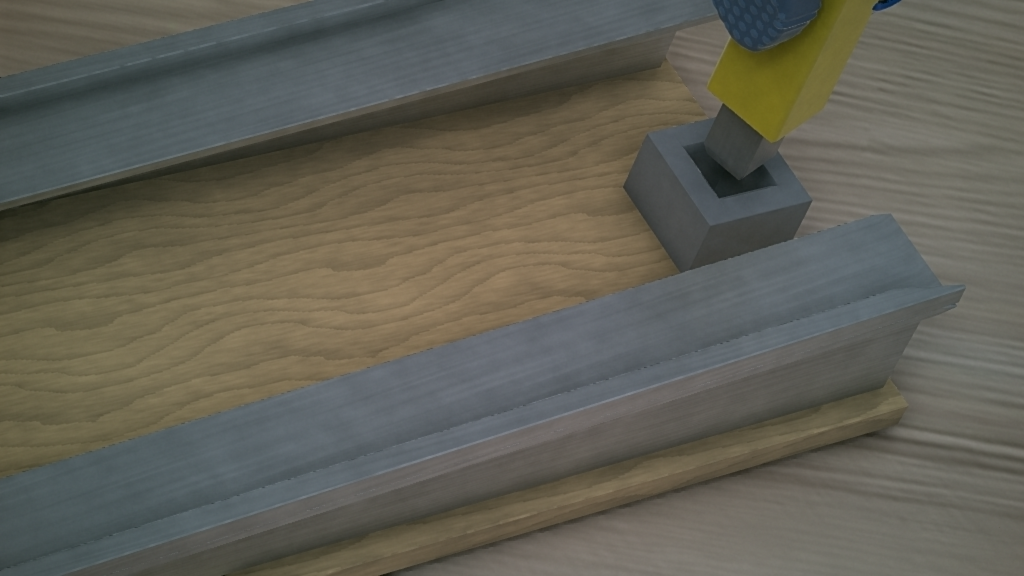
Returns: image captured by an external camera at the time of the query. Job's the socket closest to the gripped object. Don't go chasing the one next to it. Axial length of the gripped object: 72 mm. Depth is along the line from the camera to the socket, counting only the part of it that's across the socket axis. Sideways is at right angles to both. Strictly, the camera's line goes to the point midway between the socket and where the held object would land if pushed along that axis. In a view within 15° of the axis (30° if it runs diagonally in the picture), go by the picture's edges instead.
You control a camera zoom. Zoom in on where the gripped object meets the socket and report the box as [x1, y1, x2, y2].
[620, 40, 870, 290]
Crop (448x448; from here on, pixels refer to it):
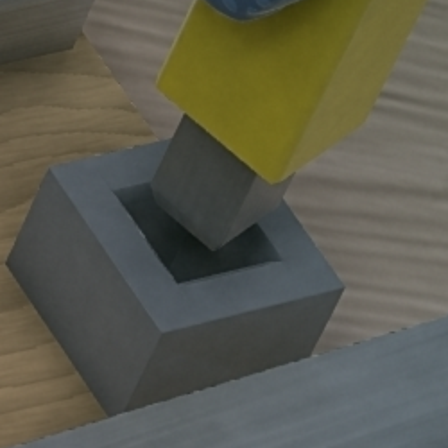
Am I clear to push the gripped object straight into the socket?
No. Turn the gripped object 19° clockwise, as seen from its top. Then guide it straight in.
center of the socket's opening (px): (197, 226)
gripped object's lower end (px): (206, 211)
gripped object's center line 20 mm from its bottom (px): (261, 99)
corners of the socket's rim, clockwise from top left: (116, 193), (216, 170), (278, 258), (178, 283)
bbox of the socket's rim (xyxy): [116, 170, 278, 283]
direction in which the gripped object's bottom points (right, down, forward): [-0.28, 0.64, 0.71]
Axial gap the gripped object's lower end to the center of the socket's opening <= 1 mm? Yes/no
no
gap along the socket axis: 2.8 mm
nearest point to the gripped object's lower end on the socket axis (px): (205, 210)
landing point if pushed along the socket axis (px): (199, 226)
